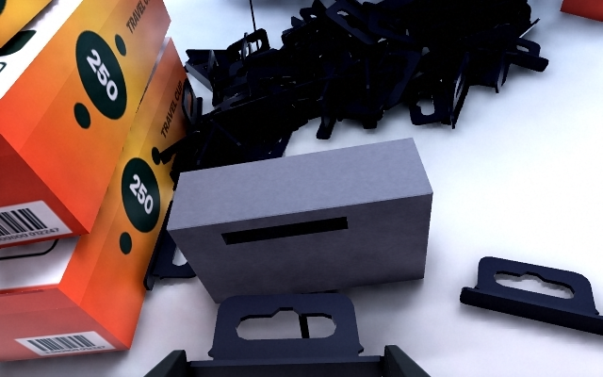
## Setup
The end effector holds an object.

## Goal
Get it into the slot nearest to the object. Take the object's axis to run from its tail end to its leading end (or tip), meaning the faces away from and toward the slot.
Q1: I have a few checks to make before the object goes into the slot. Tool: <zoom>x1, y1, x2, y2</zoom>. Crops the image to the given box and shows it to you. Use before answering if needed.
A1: <zoom>160, 107, 430, 377</zoom>
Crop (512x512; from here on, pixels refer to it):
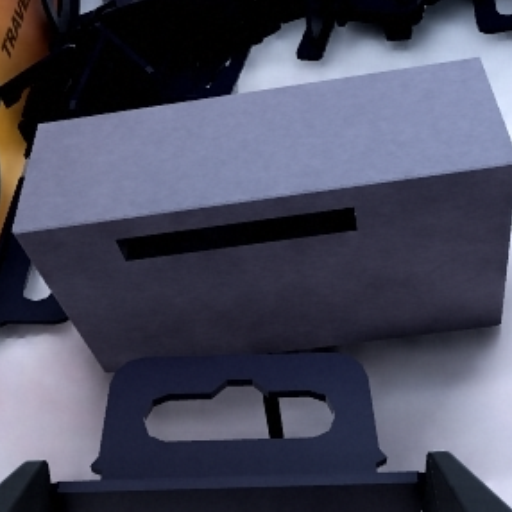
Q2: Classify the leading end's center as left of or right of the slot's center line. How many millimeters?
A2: Right, 0.2 mm
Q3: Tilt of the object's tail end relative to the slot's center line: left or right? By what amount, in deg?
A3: Left, 1 degree
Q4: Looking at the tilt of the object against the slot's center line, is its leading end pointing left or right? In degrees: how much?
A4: Right, 1 degree
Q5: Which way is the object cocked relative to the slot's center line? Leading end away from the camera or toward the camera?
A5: Away
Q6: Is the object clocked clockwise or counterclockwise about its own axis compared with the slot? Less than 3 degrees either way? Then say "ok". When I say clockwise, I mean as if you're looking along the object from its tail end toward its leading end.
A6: Clockwise
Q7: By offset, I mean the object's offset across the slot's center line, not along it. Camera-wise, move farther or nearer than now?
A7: Farther
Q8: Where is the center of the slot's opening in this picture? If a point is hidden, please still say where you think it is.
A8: (236, 235)
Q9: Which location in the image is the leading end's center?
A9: (239, 358)
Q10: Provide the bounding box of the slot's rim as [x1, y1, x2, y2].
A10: [115, 207, 357, 261]
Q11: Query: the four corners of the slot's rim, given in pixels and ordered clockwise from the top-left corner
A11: (115, 239), (354, 207), (357, 230), (125, 261)
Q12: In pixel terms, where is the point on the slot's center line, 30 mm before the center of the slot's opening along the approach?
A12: (238, 378)
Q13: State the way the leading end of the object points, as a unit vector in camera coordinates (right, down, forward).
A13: [-0.03, -0.63, 0.78]
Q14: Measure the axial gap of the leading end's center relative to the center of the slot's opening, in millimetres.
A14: 28.1 mm
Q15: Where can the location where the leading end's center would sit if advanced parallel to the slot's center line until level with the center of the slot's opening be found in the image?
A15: (237, 224)
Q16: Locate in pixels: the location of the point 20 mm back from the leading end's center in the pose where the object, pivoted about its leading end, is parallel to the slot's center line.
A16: (241, 481)
